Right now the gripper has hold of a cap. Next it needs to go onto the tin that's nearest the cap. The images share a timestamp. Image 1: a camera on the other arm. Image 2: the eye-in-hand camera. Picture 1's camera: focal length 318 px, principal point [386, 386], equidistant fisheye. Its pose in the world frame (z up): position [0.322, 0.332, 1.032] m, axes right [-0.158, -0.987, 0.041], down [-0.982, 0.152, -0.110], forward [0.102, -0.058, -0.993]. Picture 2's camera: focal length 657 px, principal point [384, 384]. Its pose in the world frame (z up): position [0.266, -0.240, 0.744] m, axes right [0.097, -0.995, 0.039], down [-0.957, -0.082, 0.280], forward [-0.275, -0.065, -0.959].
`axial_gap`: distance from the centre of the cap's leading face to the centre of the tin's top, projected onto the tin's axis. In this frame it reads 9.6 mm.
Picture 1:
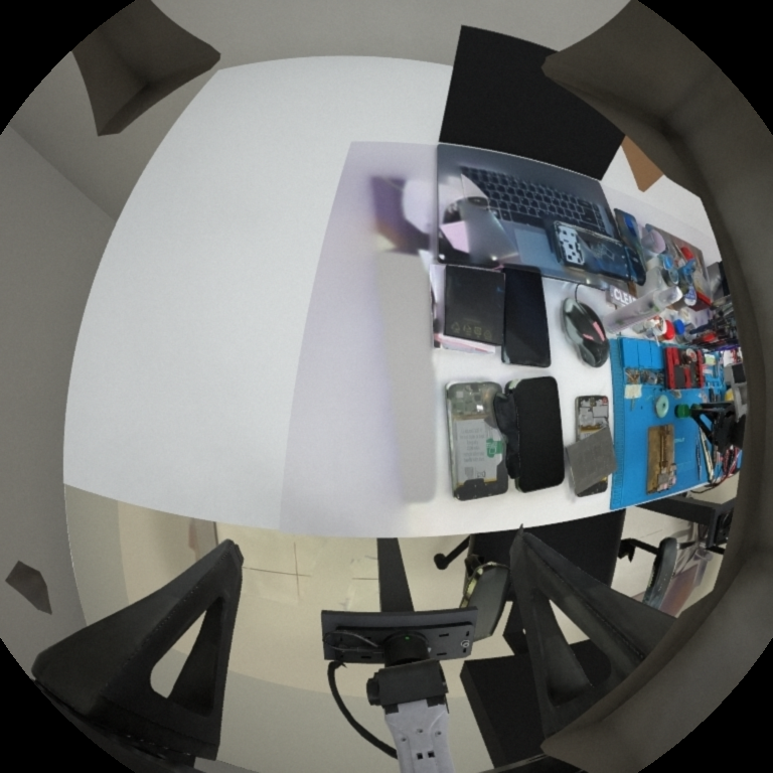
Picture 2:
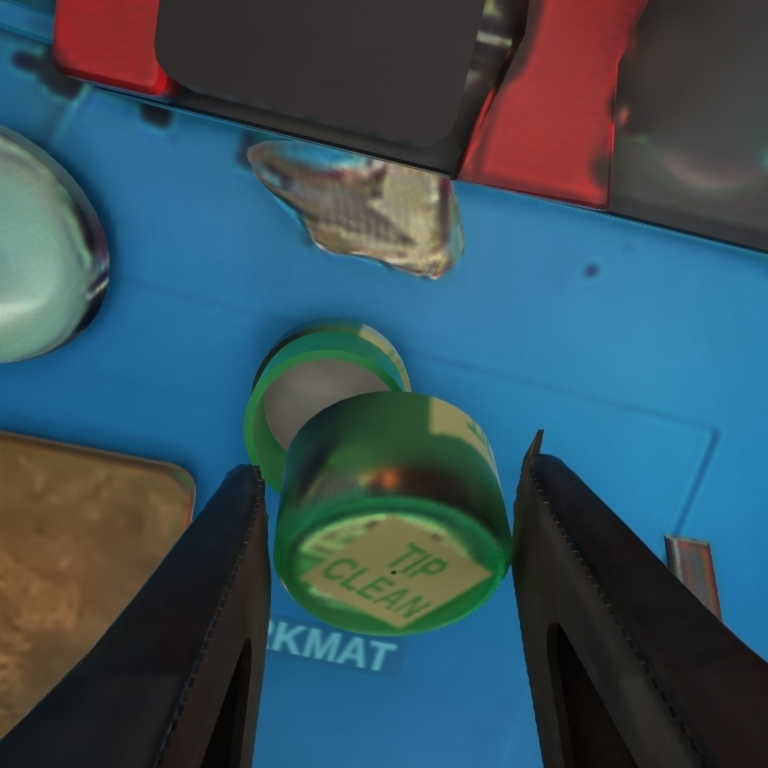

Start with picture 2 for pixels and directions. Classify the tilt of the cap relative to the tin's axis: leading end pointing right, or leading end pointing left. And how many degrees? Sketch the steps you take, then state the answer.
Leading end at [389, 474]
10 mm back along its center line: [391, 528]
If it were straight, that would be at [393, 507]
The difference has a component of 0.9 px left
At about 7.74 px/mm, that's 0.9 / 7.74 = 0.1 mm
Its back end leans asin(0.1 / 10) = 1° that way, so its leading end points right
=> 1° right

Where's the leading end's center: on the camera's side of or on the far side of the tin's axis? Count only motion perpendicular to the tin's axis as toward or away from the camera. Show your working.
Picture 2: leading end at [389, 474], tin at [328, 432]
Picture 1: leading end at [692, 410], tin at [686, 410]
Let g be the gap along the axis, d the offset away from picture 2's camera, and s the offset to the right in picture 2
s ≈ 9.0 mm
In picture 2 it looks 5.0 mm out along the axis: 0.35 g + 0.93 d - 0.12 s = 5.0
In picture 1 it looks 13.3 mm out along the axis: 0.83 g + 0.14 d + 0.54 s = 13.3
Solving: g = 9.7 mm, d = 2.9 mm
=> Far side

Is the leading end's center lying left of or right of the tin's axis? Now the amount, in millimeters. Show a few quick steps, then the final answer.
Leading end at [389, 474], tin at [328, 432]
Gap along the axis ≈ 9.6 mm
Pushed straight on, it lands at [386, 449]
Its miss has a component of 57.9 px right
Scale that way ≈ 6.43 px/mm
Offset = 57.9 / 6.43 = 9.0 mm
=> 9.0 mm right

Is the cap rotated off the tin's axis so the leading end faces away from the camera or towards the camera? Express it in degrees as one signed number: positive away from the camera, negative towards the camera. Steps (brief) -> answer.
If it were straight, the cap would be seen about 24° from end-on
It's seen about 44° from end-on
Its back end leans 44 - 24 = 20° away from the camera, so its leading end points towards the camera
=> -20
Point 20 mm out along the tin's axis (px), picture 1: [694, 410]
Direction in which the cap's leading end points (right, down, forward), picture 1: [-0.11, -0.22, 0.97]
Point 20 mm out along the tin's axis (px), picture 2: [322, 488]
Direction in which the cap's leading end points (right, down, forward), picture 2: [-0.02, -0.59, 0.81]
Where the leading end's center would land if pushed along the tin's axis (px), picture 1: [688, 410]
